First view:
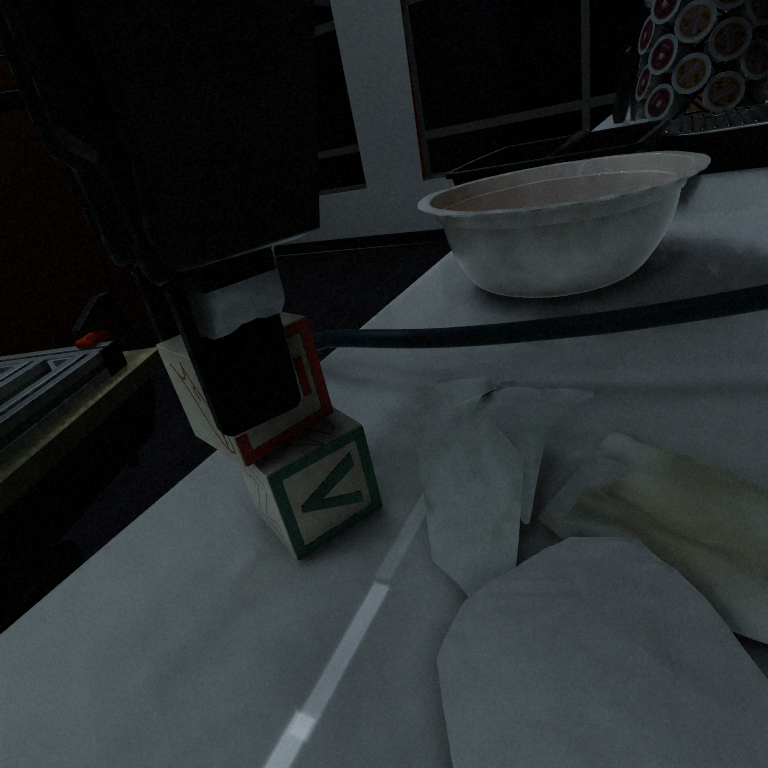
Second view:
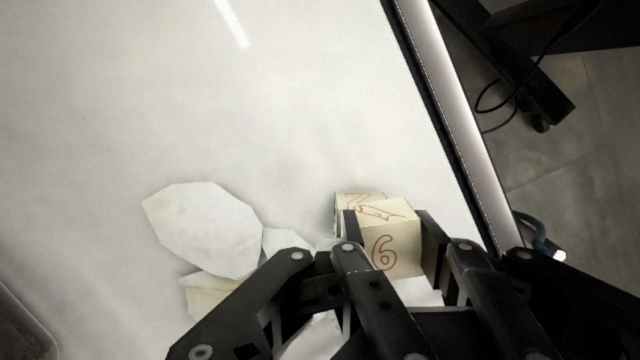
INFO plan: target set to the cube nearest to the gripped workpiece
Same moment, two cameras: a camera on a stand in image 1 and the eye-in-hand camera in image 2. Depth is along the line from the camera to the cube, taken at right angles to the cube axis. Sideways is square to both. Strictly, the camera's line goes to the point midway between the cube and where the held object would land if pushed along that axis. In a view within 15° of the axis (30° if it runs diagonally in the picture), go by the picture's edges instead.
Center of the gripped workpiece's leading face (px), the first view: (263, 424)
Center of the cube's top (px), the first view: (291, 429)
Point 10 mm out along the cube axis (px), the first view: (281, 399)
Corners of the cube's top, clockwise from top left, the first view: (224, 434), (311, 392), (363, 424), (265, 477)
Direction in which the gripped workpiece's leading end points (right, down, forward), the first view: [0.20, 0.87, 0.44]
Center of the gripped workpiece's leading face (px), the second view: (378, 226)
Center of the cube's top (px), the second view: (364, 233)
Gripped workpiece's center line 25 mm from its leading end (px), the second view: (387, 248)
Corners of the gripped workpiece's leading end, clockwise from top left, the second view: (346, 205), (403, 196), (408, 246), (353, 254)
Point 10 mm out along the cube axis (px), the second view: (366, 241)
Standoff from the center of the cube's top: 2 mm
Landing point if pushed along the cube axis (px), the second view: (377, 224)
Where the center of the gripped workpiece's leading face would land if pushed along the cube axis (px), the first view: (265, 429)

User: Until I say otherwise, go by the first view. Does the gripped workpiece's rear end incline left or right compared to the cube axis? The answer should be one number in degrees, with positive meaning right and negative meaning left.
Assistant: 0

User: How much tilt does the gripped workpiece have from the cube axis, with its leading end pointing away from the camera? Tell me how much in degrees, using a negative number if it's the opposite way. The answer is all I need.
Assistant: 0

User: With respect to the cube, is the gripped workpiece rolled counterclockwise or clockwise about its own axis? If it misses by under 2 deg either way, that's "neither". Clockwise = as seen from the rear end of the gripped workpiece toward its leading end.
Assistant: Counterclockwise

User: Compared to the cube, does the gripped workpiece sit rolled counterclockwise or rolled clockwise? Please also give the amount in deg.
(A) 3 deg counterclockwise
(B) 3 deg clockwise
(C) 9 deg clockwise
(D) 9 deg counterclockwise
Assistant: D

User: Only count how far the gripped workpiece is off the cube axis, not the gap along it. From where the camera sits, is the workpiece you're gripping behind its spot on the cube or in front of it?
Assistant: Behind

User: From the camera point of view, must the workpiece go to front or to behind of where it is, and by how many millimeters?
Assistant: To front, 5 mm
